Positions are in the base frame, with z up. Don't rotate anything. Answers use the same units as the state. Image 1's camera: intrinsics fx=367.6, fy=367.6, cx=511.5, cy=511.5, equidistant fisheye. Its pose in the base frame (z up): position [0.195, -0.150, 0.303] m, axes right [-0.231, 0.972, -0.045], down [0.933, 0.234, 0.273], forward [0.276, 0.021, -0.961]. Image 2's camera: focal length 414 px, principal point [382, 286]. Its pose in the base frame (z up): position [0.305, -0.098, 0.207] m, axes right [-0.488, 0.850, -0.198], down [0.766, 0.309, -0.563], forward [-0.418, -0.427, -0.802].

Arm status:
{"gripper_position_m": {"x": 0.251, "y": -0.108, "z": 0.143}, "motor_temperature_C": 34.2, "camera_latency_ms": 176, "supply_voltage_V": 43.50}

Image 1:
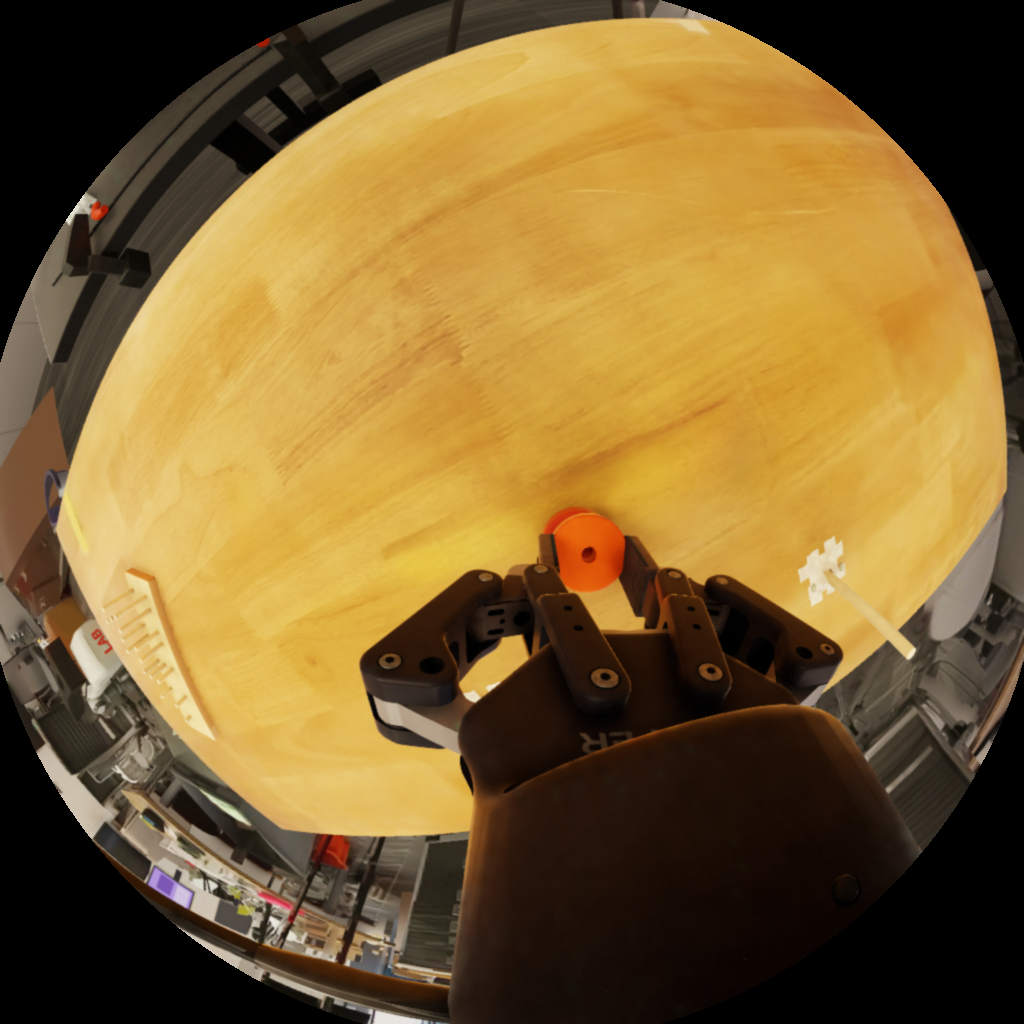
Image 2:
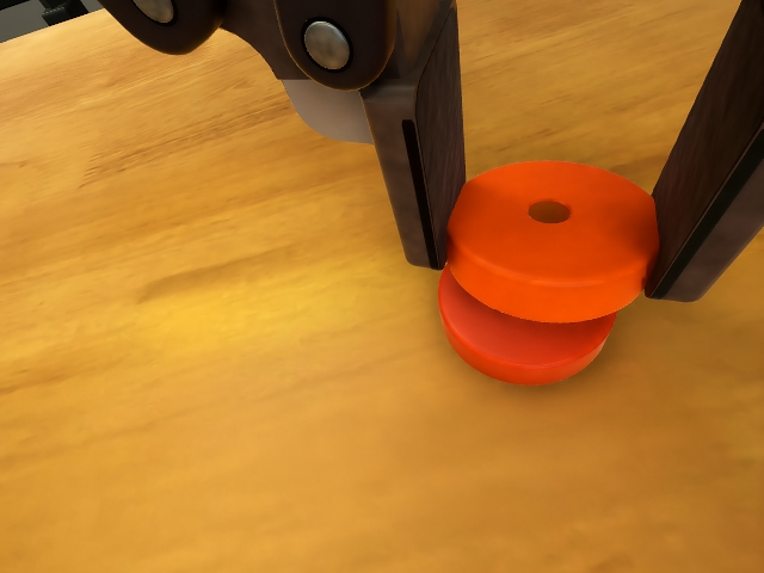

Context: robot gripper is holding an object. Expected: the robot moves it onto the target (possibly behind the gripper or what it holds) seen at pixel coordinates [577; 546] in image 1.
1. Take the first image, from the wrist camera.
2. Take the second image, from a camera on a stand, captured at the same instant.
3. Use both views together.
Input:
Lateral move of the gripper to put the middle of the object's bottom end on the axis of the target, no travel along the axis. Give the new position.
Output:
{"x": 0.253, "y": -0.110, "z": 0.143}
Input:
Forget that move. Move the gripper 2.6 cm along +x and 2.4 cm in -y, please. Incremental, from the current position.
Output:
{"x": 0.026, "y": -0.024, "z": 0.000}
